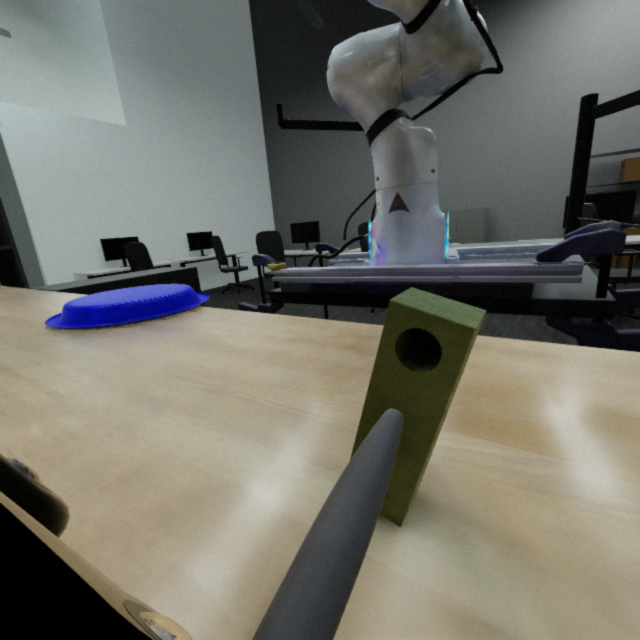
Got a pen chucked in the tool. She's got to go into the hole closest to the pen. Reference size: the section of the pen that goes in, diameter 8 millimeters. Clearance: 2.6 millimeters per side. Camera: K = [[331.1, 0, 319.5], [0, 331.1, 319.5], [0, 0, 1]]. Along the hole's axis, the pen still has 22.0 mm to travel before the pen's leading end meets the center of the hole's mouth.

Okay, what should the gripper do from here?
Swing the pen's back end 3° left and 18° up in the image, pivoting on its leading end. Move the pen 0.0025 m left and 0.0073 m up in the image. Then slide it straight in.
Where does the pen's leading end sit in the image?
(395, 413)
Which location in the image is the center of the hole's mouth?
(417, 350)
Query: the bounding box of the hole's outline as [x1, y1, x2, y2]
[395, 328, 441, 372]
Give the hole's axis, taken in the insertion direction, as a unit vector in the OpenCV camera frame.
[0.55, -0.26, 0.79]
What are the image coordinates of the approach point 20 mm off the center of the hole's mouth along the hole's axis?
(390, 379)
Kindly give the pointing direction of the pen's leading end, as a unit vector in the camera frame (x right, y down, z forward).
[0.48, -0.55, 0.68]
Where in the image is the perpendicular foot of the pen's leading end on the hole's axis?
(387, 383)
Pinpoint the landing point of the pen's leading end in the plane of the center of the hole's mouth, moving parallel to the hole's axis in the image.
(423, 375)
